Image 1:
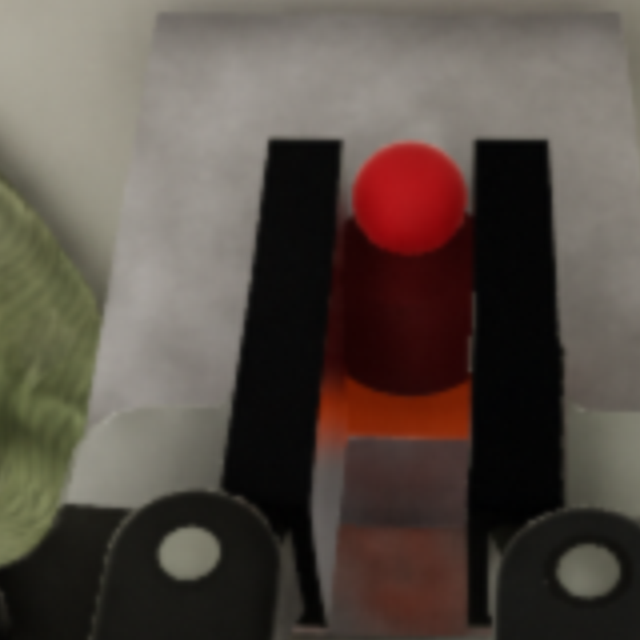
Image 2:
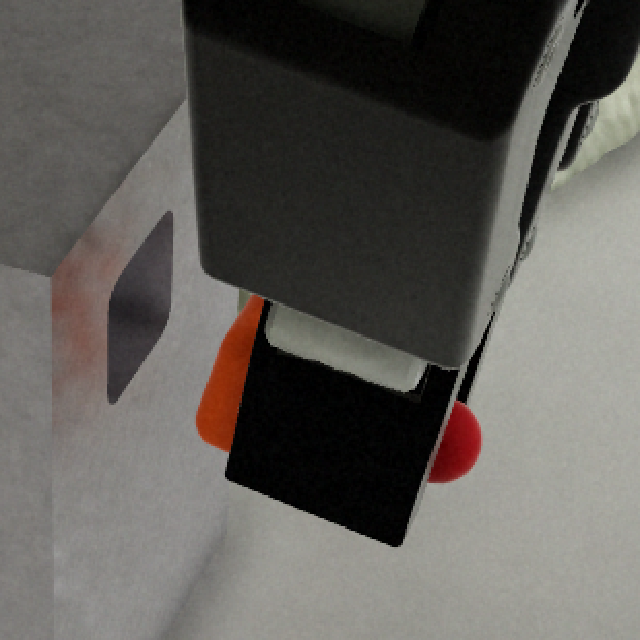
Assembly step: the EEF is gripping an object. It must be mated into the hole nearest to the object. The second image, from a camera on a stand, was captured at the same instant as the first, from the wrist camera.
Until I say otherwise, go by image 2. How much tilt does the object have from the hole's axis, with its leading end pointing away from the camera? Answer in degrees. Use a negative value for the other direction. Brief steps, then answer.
If it were straight, the object would be seen about 75° from end-on
It's seen about 84° from end-on
Its back end leans 84 - 75 = 9° further from the camera, so its leading end points nearer to the camera
Answer: -9
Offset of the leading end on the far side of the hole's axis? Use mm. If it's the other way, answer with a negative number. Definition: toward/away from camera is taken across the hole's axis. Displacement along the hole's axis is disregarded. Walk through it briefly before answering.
Image 2: leading end at (228, 345), hole at (141, 306)
Image 1: leading end at (412, 385), hole at (416, 451)
Let g be the gap along the axis, d the offset away from image 2's camera, and s the offset downward in image 2
s ≈ 2.0 mm
In image 2 it looks 10.7 mm out along the axis: 0.95 g + 0.3 d = 10.7
In image 1 it looks -0.3 mm across the axis (right is positive): -0.78 d + 0.63 s = -0.3
Solving: g = 10.6 mm, d = 2.0 mm
Answer: 2.0
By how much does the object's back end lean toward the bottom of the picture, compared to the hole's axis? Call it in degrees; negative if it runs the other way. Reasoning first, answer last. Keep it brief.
Leading end at (228, 345)
30 mm back along its center line: (470, 455)
If it were straight, that would be at (483, 409)
The difference has a component of 48.8 px toward the bottom of the picture
At about 9.0 px/mm, that's 48.8 / 9.0 = 5.4 mm
Its back end leans asin(5.4 / 30) = 10° that way, so its leading end points toward the top of the picture
Answer: 10
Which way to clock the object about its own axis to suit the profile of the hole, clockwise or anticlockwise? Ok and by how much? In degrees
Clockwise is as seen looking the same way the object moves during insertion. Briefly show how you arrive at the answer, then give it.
Across its leading end, its midline runs from (211, 395) to (246, 294)
Matched to the hole, that would run from (211, 394) to (246, 295)
So it's rolled about 1° clockwise
Answer: 1 degree anticlockwise
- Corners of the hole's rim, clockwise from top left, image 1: (324, 377), (511, 378), (514, 527), (315, 526)
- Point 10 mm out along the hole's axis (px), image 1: (416, 413)
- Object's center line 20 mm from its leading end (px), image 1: (410, 245)
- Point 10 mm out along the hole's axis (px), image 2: (223, 326)
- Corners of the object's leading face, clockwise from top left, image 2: (273, 253), (237, 353), (183, 438), (219, 336)
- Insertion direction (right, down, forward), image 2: [-0.93, -0.25, 0.27]
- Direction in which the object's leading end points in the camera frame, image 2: [-0.90, -0.42, 0.10]
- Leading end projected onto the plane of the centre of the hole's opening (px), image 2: (142, 324)
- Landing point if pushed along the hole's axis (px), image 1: (413, 427)
